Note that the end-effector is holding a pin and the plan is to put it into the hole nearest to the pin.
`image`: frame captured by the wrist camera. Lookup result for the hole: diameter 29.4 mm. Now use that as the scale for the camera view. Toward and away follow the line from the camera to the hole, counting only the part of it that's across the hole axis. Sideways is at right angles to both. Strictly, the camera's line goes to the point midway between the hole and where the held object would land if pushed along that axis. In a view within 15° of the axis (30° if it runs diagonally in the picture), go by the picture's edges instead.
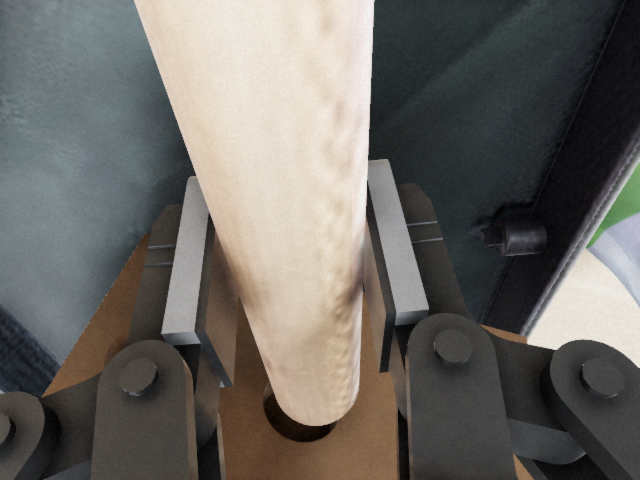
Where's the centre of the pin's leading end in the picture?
(316, 383)

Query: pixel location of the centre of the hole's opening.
(303, 400)

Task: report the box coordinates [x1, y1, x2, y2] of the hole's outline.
[262, 363, 341, 442]

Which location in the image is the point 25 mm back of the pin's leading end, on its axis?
(311, 350)

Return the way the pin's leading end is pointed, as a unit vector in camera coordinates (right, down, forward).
[0.05, 0.62, 0.78]

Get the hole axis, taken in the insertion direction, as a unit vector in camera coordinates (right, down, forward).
[-0.19, 0.65, 0.73]

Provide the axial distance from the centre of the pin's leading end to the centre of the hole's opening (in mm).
24.4

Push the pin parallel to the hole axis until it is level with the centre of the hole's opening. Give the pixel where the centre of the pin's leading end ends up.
(304, 412)

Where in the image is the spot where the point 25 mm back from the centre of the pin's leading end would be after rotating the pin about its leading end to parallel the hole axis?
(332, 346)

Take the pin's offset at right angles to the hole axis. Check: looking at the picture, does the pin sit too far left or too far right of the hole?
Too far right

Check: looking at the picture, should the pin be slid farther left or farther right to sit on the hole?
Farther left

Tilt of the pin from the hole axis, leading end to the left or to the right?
right

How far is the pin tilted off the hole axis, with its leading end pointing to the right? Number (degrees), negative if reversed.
+11

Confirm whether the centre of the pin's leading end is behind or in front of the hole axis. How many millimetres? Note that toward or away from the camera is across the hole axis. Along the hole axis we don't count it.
3.7 mm in front

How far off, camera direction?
3.7 mm too close to the camera.

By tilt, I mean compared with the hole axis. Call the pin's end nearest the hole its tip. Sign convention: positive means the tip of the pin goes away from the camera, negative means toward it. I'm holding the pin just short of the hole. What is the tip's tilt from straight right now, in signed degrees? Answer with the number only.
8

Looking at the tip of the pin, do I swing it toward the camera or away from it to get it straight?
Toward
